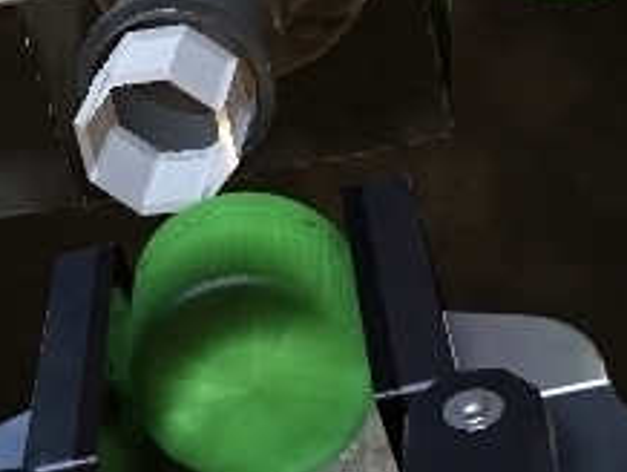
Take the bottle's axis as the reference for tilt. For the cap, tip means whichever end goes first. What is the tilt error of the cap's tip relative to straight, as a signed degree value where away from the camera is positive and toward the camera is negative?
+3°
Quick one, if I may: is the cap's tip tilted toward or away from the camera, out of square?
Away
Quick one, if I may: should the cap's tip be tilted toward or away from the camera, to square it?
Toward
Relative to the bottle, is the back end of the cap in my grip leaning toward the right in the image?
Yes
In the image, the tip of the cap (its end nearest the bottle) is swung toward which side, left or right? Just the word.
left
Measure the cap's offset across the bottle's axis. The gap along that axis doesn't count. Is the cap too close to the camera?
No.
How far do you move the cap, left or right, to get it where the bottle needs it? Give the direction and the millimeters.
15.3 mm left
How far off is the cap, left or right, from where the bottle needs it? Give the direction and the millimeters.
15.3 mm right
